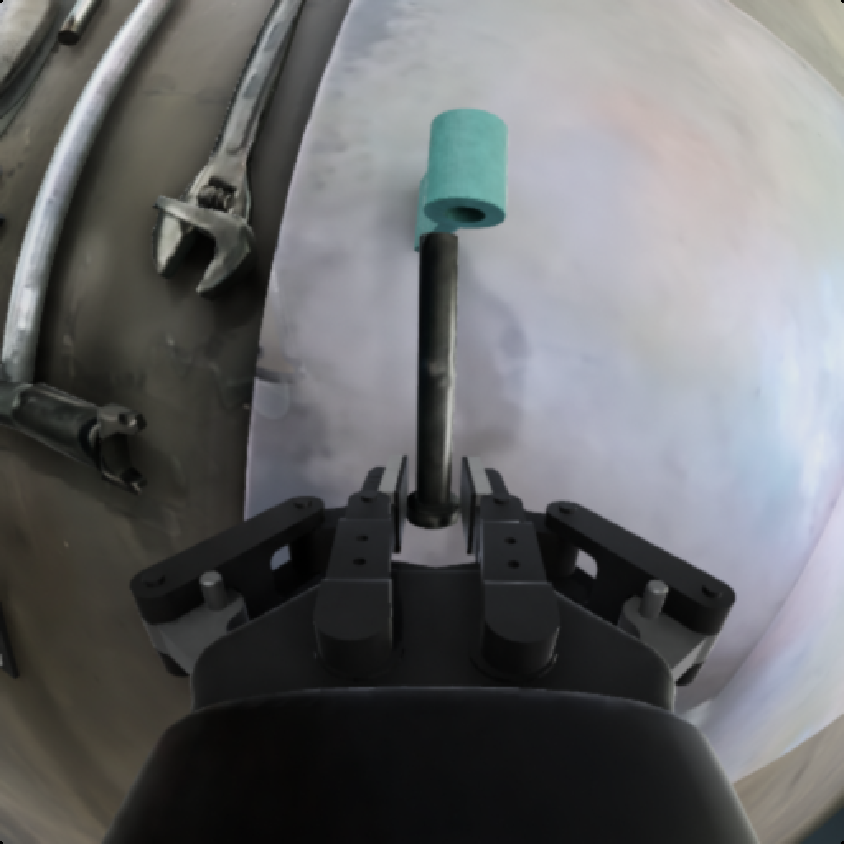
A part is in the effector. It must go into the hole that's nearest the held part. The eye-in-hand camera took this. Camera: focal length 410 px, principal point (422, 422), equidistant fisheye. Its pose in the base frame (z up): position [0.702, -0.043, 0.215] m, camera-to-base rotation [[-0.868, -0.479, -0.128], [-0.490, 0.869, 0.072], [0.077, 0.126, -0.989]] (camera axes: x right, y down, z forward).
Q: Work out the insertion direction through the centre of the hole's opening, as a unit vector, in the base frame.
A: [0.43, -0.91, 0.00]
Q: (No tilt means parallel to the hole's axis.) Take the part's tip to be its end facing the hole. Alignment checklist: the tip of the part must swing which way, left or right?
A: right
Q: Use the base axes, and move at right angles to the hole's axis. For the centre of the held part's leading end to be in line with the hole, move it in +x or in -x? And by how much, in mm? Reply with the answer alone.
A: 8.3 mm -x
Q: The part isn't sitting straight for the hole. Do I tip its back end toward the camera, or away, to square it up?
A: Toward
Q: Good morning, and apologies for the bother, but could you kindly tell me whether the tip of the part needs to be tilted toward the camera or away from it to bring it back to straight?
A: Away
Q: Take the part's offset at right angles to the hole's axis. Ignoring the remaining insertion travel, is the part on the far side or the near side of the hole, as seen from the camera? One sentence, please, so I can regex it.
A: It is on the near side.
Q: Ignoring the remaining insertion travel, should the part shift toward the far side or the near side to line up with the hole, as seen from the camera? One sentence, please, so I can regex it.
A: It should shift toward the far side.
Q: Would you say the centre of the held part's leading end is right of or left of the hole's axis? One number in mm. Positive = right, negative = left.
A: -8.5
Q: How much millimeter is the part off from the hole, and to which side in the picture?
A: 8.5 mm to the left
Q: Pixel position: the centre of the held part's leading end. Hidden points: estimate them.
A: (438, 235)
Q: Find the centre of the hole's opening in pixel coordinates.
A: (464, 214)
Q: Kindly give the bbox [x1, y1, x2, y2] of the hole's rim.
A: [443, 206, 485, 222]
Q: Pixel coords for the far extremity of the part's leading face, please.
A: (439, 238)
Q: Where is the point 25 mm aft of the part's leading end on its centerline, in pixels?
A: (437, 306)
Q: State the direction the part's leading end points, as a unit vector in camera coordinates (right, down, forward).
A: [0.01, -0.96, -0.29]
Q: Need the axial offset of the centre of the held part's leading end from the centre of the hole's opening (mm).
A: 10.9
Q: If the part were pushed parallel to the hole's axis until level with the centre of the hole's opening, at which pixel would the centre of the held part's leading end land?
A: (441, 207)
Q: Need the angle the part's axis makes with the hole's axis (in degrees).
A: 10
